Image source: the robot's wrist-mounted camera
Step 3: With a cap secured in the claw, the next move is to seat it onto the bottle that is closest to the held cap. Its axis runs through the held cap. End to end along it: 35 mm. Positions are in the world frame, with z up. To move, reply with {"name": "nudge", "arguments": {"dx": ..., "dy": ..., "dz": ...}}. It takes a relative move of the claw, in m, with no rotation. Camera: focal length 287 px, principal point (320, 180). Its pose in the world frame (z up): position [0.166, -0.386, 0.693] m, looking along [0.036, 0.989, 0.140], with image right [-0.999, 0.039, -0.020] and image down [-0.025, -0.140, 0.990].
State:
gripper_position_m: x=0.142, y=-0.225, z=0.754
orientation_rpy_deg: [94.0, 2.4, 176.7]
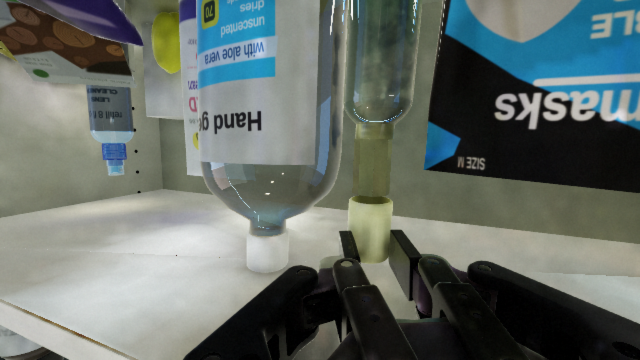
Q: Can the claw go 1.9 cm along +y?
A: {"name": "nudge", "arguments": {"dx": 0.000, "dy": 0.019, "dz": 0.000}}

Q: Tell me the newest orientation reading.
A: [94.0, 2.4, 176.7]
